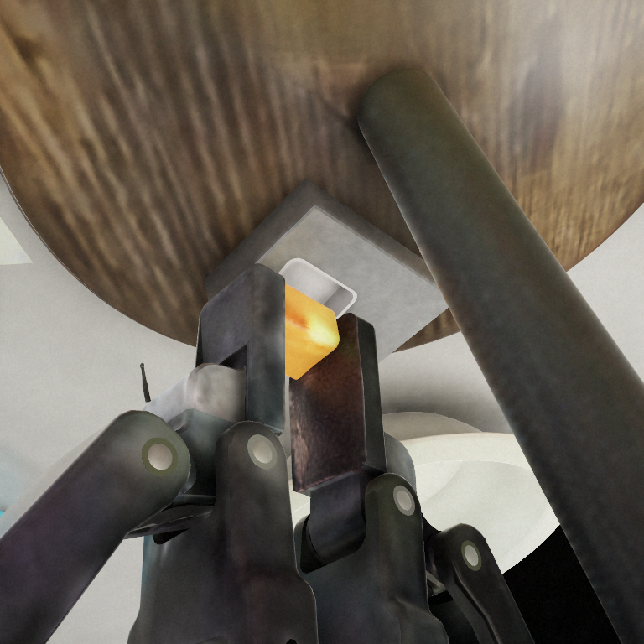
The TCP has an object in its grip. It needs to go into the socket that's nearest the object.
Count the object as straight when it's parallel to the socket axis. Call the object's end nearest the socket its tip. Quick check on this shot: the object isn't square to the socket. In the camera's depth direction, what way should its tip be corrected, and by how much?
Away from the camera, 2°
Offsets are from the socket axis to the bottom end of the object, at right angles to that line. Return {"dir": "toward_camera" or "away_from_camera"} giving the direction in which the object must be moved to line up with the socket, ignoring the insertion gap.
{"dir": "away_from_camera"}
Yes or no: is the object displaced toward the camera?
Yes
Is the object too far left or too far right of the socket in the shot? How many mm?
Left, 6 mm
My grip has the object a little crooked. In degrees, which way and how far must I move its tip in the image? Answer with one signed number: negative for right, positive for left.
3°
